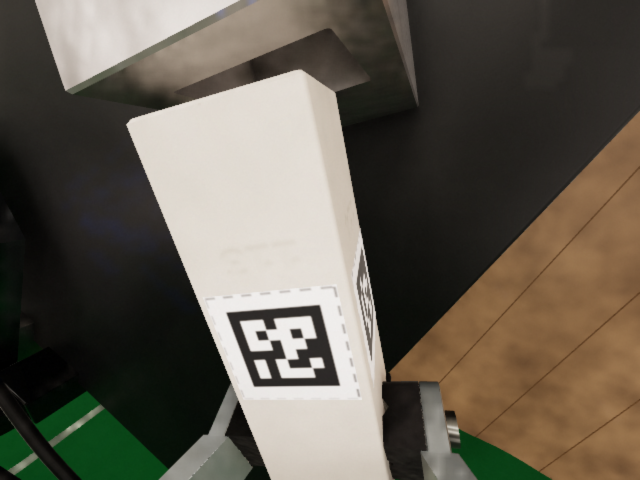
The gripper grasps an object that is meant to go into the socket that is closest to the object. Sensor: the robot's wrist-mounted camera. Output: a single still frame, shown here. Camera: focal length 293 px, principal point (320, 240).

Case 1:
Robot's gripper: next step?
Tilt the object's tail end 2° to the left and 8° nearer to the camera, pivoting on its leading end. Roll it 9° anticlockwise, as seen from its tail end. Shift the object 8.3 mm to the right and 6.4 mm further from the camera. Then guide it straight in.
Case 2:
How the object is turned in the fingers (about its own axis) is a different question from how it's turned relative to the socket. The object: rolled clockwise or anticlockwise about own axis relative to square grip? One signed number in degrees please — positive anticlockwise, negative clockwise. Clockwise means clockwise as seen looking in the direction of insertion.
-1
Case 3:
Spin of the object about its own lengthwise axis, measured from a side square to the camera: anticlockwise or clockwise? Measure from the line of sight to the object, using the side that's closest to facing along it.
Anticlockwise
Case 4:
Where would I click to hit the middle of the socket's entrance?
(284, 85)
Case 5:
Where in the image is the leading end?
(247, 102)
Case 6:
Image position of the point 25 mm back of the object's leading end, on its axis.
(279, 221)
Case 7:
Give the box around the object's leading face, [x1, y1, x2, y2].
[121, 66, 335, 121]
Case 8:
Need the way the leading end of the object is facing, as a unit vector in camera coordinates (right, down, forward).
[-0.21, -0.92, -0.33]
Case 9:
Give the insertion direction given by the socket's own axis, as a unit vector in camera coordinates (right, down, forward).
[-0.19, -0.96, -0.19]
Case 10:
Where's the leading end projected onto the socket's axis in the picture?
(288, 104)
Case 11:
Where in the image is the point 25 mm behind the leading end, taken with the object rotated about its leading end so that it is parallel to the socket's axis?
(275, 224)
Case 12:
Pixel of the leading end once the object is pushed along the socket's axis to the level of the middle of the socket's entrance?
(242, 81)
